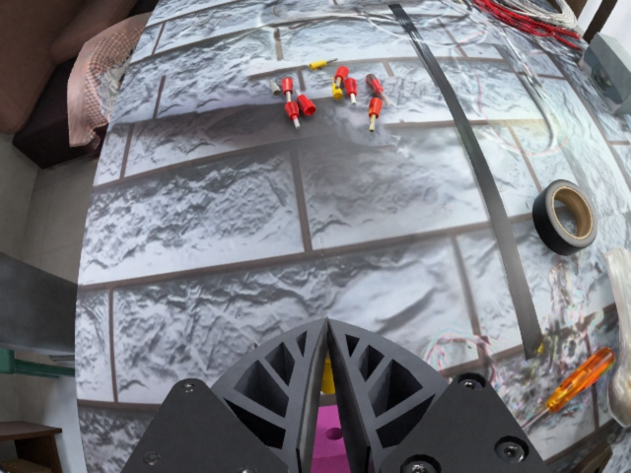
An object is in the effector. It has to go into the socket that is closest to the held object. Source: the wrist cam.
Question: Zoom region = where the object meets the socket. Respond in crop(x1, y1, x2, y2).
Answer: crop(240, 293, 420, 473)
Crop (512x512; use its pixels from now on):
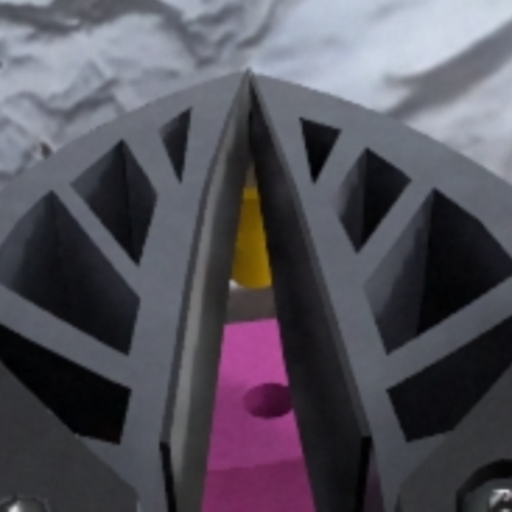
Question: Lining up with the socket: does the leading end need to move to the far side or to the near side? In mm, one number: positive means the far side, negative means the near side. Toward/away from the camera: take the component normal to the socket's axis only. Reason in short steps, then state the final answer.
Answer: Leading end at (256, 272), socket at (269, 400)
Gap along the axis ≈ 31.4 mm
Pushed straight in, it lands at (267, 419)
Its miss has a component of 19.0 px to the near side
Scale that way ≈ 4.06 px/mm
Offset = 19.0 / 4.06 = 4.7 mm
Answer: +4.7
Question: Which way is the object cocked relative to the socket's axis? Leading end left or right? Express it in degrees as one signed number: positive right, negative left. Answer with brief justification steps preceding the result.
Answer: Leading end at (256, 272)
20 mm back along its center line: (249, 158)
If it were straight, that would be at (246, 154)
The difference has a component of 2.2 px right
At about 7.48 px/mm, that's 2.2 / 7.48 = 0.3 mm
Its tail end leans asin(0.3 / 20) = 1° that way, so its leading end points left
Answer: -1
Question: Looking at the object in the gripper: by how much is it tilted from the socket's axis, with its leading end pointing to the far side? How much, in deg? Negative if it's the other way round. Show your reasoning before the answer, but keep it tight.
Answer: If it were straight, the object would be seen about 54° from end-on
It's seen about 50° from end-on
Its tail end leans 54 - 50 = 4° to the near side, so its leading end points to the far side
Answer: +4
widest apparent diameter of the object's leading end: 56 px
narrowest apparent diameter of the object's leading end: 34 px
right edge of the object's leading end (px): (283, 270)
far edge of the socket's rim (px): (268, 382)
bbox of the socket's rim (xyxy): [242, 382, 297, 418]
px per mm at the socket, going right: 6.1
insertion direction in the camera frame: [0.08, 0.99, 0.15]
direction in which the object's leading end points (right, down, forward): [0.07, 0.98, 0.21]
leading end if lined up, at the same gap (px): (258, 253)
